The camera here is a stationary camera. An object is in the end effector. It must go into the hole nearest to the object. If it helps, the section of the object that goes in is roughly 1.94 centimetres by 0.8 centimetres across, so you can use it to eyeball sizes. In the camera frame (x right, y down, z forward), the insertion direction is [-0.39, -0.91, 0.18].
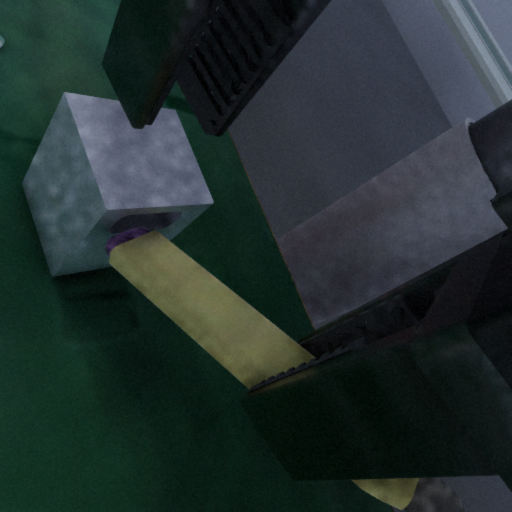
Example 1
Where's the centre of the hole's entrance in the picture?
(147, 222)
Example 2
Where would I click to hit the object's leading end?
(122, 237)
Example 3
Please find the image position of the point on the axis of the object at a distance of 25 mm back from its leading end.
(175, 281)
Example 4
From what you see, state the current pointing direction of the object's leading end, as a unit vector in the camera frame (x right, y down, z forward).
[-0.76, -0.57, 0.32]
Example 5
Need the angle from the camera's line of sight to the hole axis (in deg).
70
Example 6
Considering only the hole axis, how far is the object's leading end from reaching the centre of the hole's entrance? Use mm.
3 mm
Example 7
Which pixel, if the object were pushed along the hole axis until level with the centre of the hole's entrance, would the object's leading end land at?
(119, 228)
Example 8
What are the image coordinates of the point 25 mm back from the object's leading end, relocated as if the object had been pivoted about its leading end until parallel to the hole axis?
(148, 307)
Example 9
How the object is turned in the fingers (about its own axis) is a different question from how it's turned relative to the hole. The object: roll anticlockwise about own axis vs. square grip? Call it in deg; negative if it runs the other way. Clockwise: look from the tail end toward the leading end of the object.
0
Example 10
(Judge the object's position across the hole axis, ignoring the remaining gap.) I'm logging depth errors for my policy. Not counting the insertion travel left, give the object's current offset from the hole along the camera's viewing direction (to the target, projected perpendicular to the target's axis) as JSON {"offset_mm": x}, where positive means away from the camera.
{"offset_mm": -2}
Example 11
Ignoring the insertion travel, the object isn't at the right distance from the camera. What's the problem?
It's too close to the camera.
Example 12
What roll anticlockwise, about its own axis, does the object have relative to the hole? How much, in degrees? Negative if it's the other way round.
5
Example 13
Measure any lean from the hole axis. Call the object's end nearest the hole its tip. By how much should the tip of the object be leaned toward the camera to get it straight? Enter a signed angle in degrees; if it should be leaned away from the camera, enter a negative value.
19°
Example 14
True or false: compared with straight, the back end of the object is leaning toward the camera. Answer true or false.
true
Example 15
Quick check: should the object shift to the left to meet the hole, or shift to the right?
It should shift to the right.
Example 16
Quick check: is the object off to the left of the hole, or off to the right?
It's off to the left.
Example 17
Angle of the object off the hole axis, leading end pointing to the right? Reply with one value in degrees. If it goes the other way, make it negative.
-25
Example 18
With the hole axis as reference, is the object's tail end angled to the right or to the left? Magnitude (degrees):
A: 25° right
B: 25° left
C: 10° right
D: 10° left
A
